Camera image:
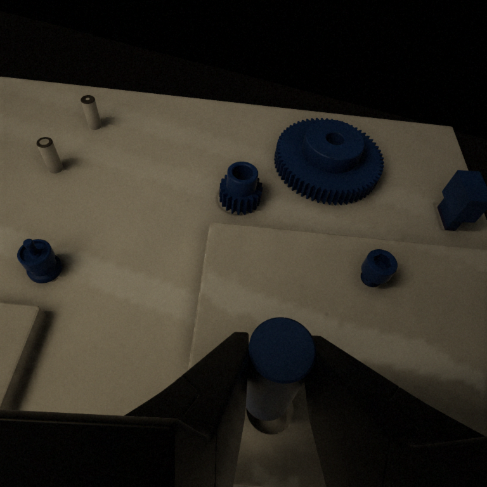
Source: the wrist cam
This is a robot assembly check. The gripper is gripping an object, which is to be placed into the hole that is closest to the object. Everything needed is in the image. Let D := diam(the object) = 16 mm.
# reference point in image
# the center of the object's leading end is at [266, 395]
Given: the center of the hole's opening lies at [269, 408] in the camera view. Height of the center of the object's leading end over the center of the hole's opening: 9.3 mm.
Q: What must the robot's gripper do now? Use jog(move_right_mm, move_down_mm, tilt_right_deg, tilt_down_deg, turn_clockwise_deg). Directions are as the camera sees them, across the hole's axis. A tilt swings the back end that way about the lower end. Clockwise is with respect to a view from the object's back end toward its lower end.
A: jog(2.4, 2.0, 3, -1, 0)
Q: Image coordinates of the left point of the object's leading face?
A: [242, 395]
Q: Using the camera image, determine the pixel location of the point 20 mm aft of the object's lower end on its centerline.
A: [271, 380]
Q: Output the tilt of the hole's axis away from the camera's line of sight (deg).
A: 14
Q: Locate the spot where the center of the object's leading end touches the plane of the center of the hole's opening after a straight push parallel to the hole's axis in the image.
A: [263, 402]
